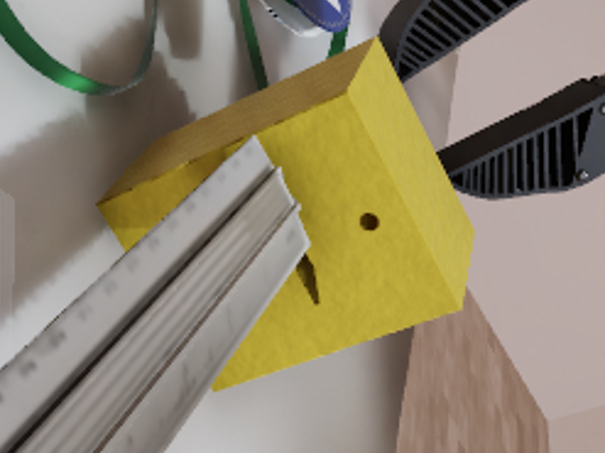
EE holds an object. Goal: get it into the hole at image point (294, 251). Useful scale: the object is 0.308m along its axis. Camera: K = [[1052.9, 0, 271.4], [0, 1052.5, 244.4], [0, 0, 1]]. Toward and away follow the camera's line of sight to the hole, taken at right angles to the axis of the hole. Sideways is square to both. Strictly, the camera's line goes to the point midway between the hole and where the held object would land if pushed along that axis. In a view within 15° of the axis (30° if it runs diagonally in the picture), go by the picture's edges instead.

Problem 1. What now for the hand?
Tilt the object's back end 5° right, pivoting on its leading end. Move the object 9.5 mm right and 18.1 mm farther from the camera. Then push it straight in.
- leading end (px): (285, 189)
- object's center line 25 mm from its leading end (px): (253, 226)
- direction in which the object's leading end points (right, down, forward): [0.30, -0.39, 0.87]
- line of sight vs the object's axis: 27°
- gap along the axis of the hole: 5.5 mm
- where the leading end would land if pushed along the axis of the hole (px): (290, 180)
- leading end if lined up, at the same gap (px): (289, 260)
